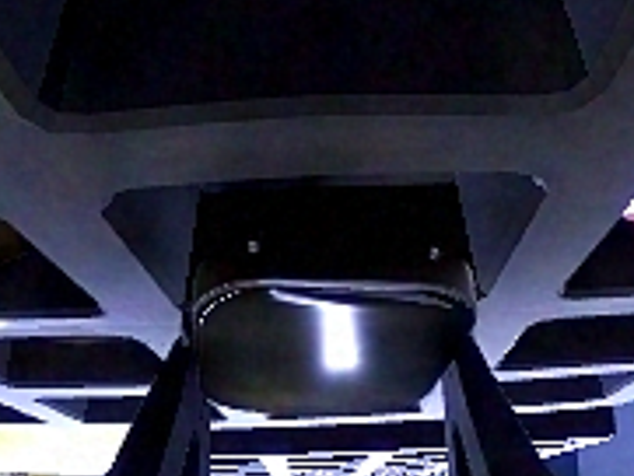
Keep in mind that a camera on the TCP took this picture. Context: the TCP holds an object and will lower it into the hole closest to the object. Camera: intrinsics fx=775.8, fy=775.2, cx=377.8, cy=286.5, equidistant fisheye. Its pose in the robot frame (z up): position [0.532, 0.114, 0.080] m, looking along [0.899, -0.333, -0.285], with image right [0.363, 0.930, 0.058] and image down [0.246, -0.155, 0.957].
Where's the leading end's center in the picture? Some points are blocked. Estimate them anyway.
(323, 298)
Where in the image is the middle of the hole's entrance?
(327, 259)
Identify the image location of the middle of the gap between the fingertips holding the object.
(322, 348)
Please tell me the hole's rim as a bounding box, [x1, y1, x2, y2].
[85, 170, 559, 316]
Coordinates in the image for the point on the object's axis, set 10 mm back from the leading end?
(325, 355)
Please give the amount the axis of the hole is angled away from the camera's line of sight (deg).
71.2
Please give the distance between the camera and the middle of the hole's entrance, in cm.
12.8 cm
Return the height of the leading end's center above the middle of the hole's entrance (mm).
6.6
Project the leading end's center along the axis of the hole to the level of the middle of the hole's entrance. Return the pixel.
(322, 260)
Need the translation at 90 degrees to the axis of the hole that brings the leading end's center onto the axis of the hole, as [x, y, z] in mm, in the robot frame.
[0.3, 0.8, 0.0]
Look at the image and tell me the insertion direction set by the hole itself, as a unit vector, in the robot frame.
[0.00, 0.00, -1.00]
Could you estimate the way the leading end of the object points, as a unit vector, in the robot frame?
[0.18, -0.08, -0.98]
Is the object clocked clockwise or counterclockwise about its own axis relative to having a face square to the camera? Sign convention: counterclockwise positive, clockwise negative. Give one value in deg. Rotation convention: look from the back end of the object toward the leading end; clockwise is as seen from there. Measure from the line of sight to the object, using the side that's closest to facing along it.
-7.6
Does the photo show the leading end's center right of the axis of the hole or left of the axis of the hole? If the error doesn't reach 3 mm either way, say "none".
none
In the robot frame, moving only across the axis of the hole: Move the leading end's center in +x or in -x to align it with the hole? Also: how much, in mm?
0.3 mm +x
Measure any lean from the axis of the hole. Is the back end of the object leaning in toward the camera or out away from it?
toward
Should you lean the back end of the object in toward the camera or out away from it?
away
